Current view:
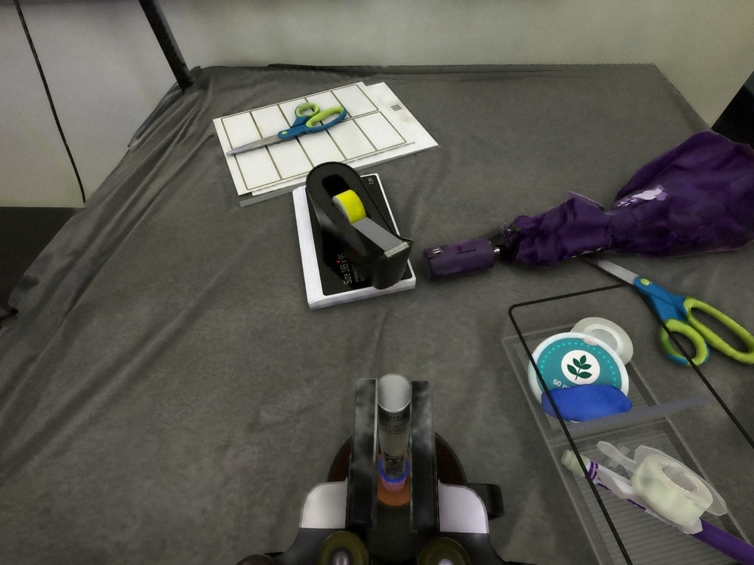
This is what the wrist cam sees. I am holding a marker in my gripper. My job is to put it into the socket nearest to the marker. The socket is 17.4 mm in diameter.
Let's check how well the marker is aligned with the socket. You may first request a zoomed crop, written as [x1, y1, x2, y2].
[330, 440, 430, 540]
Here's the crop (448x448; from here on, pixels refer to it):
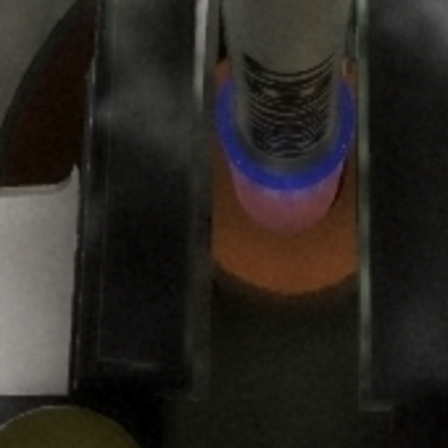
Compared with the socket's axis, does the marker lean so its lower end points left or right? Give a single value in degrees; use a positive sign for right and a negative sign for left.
0.2
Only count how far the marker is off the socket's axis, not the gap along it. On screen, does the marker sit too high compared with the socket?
No
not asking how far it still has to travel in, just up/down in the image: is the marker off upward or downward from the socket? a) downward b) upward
a
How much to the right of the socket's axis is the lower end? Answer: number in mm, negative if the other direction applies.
-1
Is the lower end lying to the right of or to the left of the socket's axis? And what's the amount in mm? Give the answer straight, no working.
Left, 1 mm
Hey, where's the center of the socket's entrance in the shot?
[289, 160]
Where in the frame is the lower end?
[285, 173]
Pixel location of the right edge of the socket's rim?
[347, 160]
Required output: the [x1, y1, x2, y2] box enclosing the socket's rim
[231, 97, 347, 226]
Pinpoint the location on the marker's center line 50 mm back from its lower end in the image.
[285, 108]
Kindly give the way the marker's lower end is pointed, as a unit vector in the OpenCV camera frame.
[0.04, 0.59, 0.81]
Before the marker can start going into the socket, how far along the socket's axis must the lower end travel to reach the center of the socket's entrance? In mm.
Unclear from nearly end-on: probably 0 to 18 mm. A side view would settle it.
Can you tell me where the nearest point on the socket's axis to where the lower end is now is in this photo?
[289, 158]
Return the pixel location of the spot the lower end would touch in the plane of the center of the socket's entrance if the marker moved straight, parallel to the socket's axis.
[285, 175]
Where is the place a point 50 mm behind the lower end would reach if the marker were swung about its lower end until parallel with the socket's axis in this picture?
[287, 108]
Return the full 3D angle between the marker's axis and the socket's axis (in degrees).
0.2°
